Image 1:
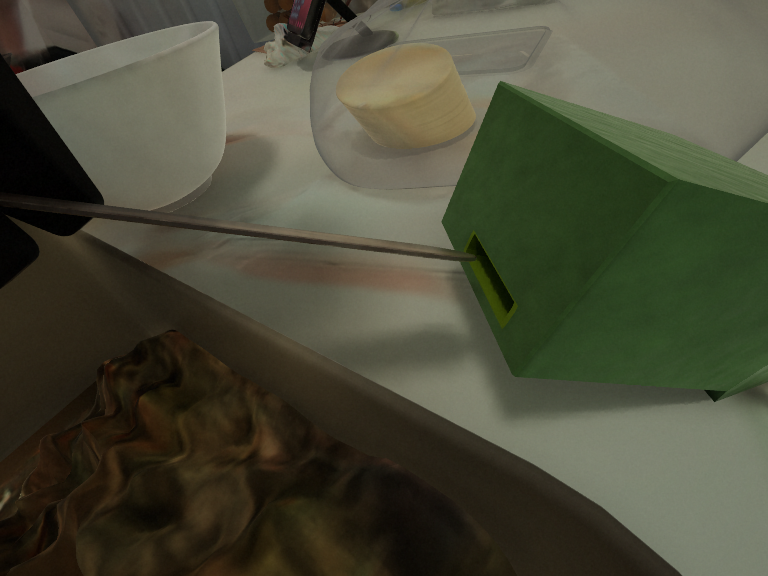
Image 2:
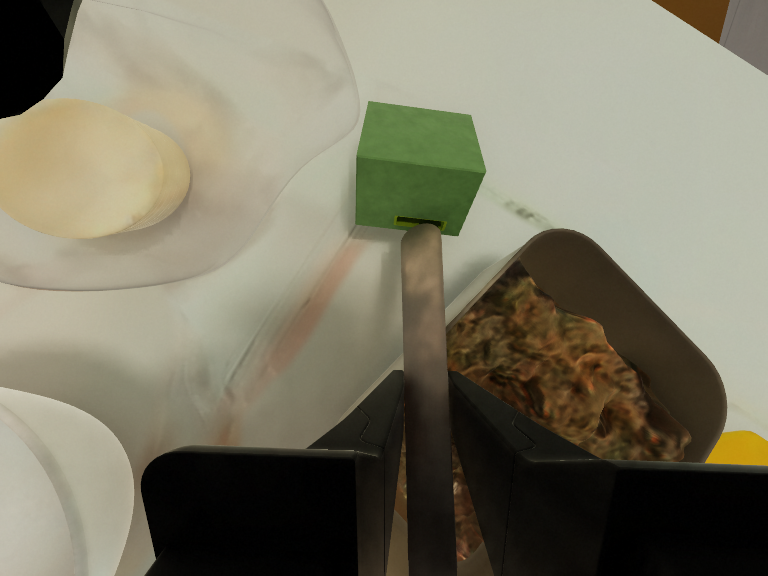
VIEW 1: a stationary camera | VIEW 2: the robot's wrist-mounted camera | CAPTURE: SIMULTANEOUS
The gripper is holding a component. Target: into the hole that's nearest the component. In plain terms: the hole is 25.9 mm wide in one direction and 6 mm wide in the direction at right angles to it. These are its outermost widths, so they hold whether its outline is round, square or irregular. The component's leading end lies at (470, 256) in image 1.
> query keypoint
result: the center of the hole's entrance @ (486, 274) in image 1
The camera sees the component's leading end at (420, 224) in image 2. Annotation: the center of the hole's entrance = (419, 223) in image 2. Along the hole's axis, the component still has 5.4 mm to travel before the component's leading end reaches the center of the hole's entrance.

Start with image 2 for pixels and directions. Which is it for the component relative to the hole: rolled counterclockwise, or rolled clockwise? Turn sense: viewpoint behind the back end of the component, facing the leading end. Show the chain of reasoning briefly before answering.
Across its leading end, its midline runs from (410, 227) to (430, 222)
Matched to the hole, that would run from (409, 223) to (430, 225)
So it's rolled about 28° counterclockwise
Final answer: counterclockwise
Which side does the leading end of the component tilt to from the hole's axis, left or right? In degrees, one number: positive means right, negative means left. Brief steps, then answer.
Leading end at (420, 224)
50 mm back along its center line: (422, 307)
If it were straight, that would be at (421, 305)
The difference has a component of 1.1 px right
At about 2.39 px/mm, that's 1.1 / 2.39 = 0.5 mm
Its back end leans asin(0.5 / 50) = 1° that way, so its leading end points left
Final answer: -1
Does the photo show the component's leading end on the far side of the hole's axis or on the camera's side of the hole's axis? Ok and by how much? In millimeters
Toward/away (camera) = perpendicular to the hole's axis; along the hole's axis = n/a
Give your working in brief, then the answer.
Image 2: leading end at (420, 224), hole at (419, 223)
Image 1: leading end at (470, 256), hole at (486, 274)
Let g be the gap along the axis, d the offset away from image 2's camera, and s the offset to the right in image 2
s ≈ 0.0 mm
In image 2 it looks 0.7 mm out along the axis: 0.66 g + 0.75 d = 0.7
In image 1 it looks -3.5 mm across the axis (down is positive): 0.93 d + 0.37 s = -3.5
Solving: g = 5.3 mm, d = -3.8 mm
Final answer: 3.8 mm to the camera's side
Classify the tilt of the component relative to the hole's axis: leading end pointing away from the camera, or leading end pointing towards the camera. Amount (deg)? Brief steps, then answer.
Leading end at (420, 224)
50 mm back along its center line: (422, 307)
If it were straight, that would be at (421, 305)
The difference has a component of 2.1 px away from the camera
At about 1.25 px/mm, that's 2.1 / 1.25 = 1.7 mm
Its back end leans asin(1.7 / 50) = 2° that way, so its leading end points towards the camera
Final answer: 2° towards
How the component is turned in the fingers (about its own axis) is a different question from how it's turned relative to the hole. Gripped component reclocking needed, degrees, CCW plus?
-20°
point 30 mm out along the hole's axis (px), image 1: (359, 255)
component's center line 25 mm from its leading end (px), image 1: (360, 242)
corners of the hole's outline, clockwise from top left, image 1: (474, 233), (514, 303), (500, 324), (465, 252)
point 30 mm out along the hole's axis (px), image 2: (420, 265)
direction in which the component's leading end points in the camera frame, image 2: [0.05, -0.83, 0.55]
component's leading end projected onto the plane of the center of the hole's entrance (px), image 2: (419, 217)
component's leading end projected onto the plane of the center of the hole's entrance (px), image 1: (492, 259)
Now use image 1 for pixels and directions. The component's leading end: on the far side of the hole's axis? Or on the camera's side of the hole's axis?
camera's side
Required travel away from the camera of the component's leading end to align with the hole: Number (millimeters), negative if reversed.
1.3
